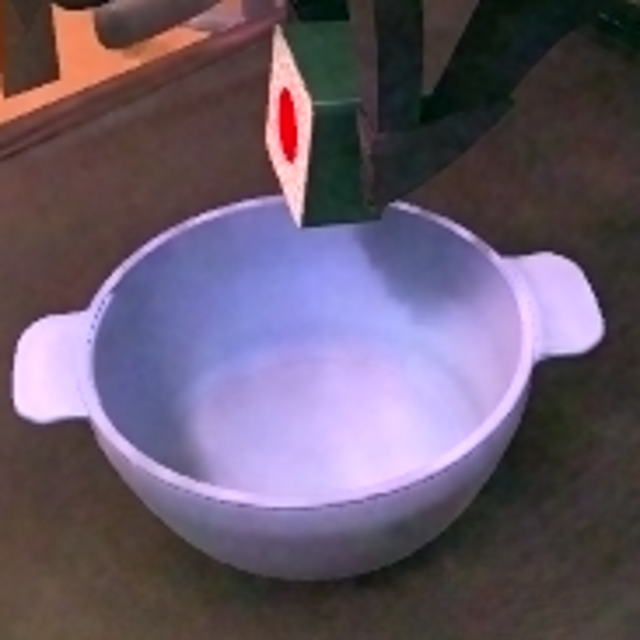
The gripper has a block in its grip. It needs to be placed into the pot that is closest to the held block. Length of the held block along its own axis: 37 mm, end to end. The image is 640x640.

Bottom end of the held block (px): [321, 184]
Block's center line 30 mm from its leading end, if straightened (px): [313, 82]
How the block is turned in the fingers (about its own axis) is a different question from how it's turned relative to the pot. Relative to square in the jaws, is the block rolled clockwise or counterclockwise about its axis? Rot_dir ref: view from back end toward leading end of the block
Clockwise
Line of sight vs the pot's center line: 48 deg
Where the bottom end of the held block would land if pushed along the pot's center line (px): [329, 286]
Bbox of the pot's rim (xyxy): [90, 199, 522, 493]
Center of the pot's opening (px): [303, 329]
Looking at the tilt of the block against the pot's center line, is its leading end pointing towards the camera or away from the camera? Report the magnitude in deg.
Away, 2 deg
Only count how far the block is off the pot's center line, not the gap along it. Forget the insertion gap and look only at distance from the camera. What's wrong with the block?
Too far from the camera.
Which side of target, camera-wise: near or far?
Far.
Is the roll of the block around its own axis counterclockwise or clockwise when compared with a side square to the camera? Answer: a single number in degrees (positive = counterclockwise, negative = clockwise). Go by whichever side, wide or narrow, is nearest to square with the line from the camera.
+19
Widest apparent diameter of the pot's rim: 433 px
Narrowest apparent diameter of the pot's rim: 292 px
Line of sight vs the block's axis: 53 deg
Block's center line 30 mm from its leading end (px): [333, 84]
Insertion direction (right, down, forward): [0.06, 0.73, 0.68]
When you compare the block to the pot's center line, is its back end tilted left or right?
Right
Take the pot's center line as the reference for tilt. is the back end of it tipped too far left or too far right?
right
